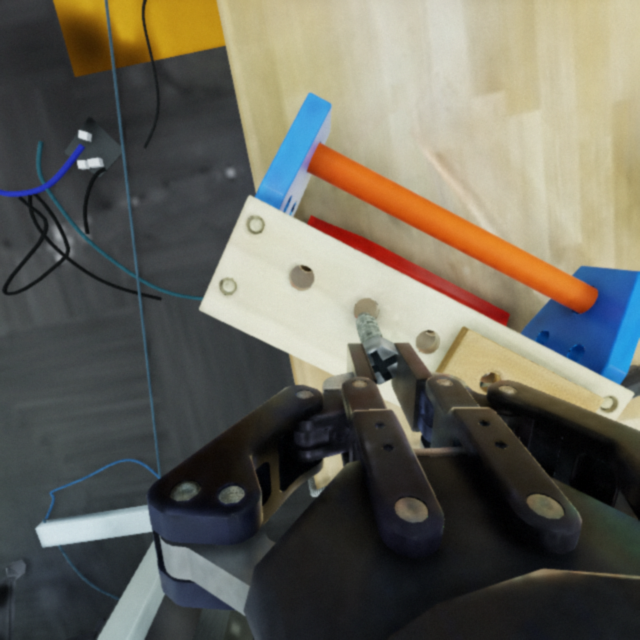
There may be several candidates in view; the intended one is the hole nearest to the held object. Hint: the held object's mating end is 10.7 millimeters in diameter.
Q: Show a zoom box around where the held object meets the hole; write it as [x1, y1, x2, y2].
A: [310, 270, 410, 370]
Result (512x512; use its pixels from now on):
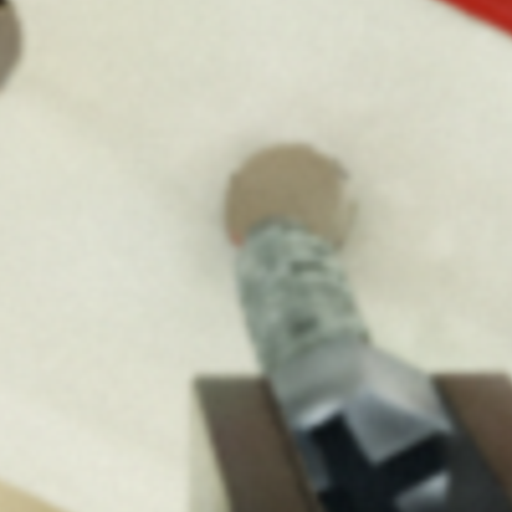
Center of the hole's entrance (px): (288, 208)
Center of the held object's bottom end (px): (276, 243)
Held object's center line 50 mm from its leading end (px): (359, 484)
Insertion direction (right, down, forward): [0.01, -0.21, 0.98]
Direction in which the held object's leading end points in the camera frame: [-0.04, -0.41, 0.91]
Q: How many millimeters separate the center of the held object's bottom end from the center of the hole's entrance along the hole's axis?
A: Can't tell exactly from nearly end-on: probably 0 to 17 mm. A look from the side would settle it.
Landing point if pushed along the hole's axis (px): (271, 232)
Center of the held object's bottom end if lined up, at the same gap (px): (294, 218)
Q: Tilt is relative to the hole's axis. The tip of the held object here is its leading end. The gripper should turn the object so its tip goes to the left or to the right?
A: So the tip goes to the right.
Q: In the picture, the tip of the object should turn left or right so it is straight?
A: right
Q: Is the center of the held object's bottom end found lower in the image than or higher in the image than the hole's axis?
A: Lower
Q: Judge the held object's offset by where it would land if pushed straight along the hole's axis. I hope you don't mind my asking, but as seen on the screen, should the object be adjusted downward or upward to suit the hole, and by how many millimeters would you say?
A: Upward, 3 mm
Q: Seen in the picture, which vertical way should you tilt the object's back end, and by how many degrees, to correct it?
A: Up, 12°
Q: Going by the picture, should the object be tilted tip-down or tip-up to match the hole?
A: tip-down
